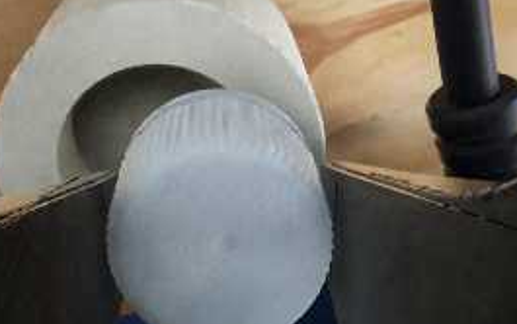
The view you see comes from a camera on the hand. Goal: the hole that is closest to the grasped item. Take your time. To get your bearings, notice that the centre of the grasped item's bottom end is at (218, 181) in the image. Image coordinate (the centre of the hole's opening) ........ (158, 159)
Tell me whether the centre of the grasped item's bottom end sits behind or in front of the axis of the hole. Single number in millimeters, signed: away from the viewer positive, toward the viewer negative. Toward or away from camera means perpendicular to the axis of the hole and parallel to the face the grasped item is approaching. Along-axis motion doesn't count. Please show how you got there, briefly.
Leading end at (218, 181), hole at (158, 159)
Gap along the axis ≈ 2.4 mm
Pushed straight in, it lands at (217, 174)
Its miss has a component of 12.3 px away from the viewer
Scale that way ≈ 5.45 px/mm
Offset = 12.3 / 5.45 = 2.3 mm
So: 2.3
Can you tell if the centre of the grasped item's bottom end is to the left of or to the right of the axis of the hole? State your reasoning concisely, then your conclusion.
Leading end at (218, 181), hole at (158, 159)
Gap along the axis ≈ 2.4 mm
Pushed straight in, it lands at (217, 174)
Its miss has a component of 60.2 px to the right
Scale that way ≈ 6.0 px/mm
Offset = 60.2 / 6.0 = 10.0 mm
So: right
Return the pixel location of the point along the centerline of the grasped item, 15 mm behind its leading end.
(218, 222)
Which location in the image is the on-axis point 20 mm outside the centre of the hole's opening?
(150, 223)
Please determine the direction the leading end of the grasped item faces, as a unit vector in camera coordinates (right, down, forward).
[0.03, -0.18, 0.98]
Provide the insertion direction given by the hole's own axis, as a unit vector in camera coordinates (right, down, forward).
[0.02, -0.27, 0.96]
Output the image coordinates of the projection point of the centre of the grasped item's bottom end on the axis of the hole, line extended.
(157, 166)
